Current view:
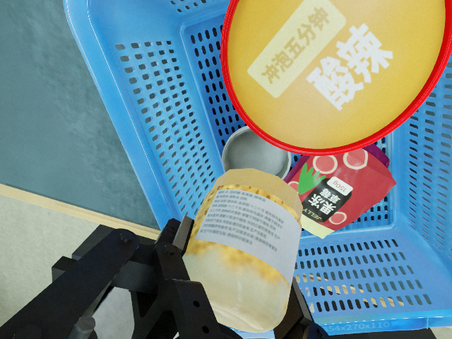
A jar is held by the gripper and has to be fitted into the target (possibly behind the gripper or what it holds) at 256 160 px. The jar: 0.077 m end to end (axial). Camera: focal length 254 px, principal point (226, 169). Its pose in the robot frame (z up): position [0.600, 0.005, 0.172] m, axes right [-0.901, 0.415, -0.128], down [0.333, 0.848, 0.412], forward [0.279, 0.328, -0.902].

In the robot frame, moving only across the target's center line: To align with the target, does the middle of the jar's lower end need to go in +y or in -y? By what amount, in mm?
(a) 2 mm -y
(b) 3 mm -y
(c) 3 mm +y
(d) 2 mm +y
c
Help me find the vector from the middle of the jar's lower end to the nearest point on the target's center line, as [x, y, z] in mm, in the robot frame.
[3.9, 3.5, 0.0]
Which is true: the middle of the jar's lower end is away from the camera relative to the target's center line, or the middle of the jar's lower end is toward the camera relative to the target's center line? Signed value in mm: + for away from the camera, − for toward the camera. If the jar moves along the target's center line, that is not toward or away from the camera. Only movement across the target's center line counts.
-5
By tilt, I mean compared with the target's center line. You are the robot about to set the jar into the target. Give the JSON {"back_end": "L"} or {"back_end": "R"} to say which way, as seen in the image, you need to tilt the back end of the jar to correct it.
{"back_end": "R"}
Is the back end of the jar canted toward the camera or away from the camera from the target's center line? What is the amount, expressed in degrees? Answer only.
24° away
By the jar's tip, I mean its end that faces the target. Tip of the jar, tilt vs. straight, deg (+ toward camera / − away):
24°
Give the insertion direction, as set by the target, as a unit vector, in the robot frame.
[0.00, 0.00, -1.00]
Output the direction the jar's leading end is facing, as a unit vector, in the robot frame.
[-0.37, -0.26, -0.89]
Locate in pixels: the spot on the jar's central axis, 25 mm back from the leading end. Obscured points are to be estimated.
(246, 229)
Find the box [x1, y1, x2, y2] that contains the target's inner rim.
[224, 129, 288, 189]
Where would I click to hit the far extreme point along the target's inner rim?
(254, 189)
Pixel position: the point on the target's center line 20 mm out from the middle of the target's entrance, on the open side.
(255, 169)
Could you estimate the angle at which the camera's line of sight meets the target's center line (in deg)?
22
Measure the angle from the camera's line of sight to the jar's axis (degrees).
56
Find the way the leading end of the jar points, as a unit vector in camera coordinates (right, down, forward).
[0.34, -0.71, 0.61]
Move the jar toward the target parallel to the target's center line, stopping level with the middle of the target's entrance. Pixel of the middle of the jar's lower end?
(258, 156)
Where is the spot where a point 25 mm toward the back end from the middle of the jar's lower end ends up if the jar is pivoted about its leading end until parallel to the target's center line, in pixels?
(256, 220)
